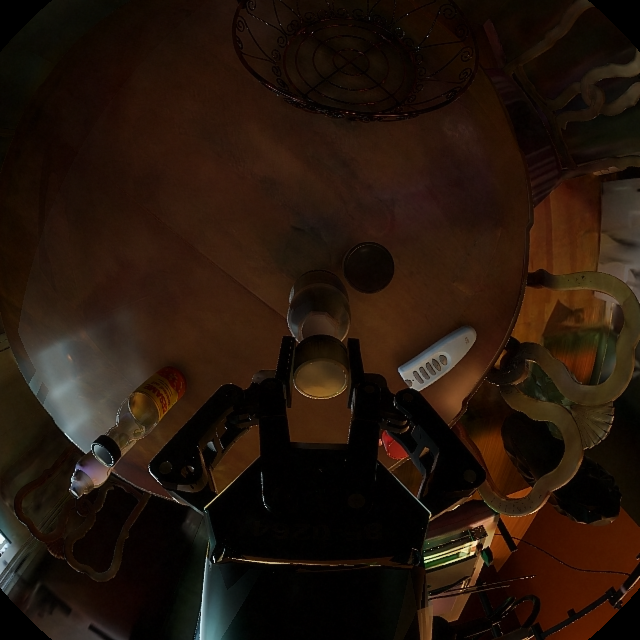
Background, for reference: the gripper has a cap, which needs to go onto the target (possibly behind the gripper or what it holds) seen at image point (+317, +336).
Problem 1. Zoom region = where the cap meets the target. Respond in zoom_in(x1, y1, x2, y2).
zoom_in(250, 280, 370, 400)
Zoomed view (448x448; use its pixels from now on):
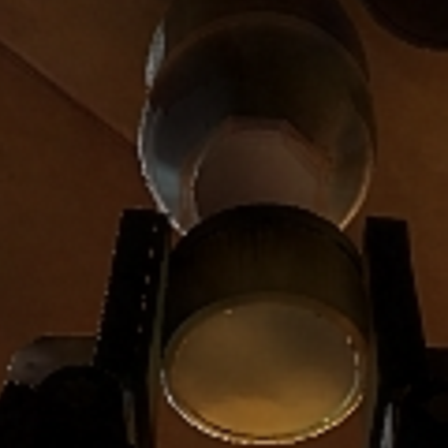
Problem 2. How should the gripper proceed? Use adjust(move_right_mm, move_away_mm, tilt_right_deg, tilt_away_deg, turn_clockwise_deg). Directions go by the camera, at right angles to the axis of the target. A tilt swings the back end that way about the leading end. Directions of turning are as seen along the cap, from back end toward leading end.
adjust(-2.1, -7.5, -1, -19, 0)
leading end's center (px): [264, 287]
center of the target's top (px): [252, 211]
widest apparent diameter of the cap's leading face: 202 px
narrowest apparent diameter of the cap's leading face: 158 px
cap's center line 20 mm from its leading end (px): [265, 373]
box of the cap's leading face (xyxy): [163, 203, 365, 361]
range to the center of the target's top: 18.9 cm
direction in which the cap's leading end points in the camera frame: [-0.01, -0.54, 0.84]
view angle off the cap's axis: 40°
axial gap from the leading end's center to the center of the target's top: 18 mm
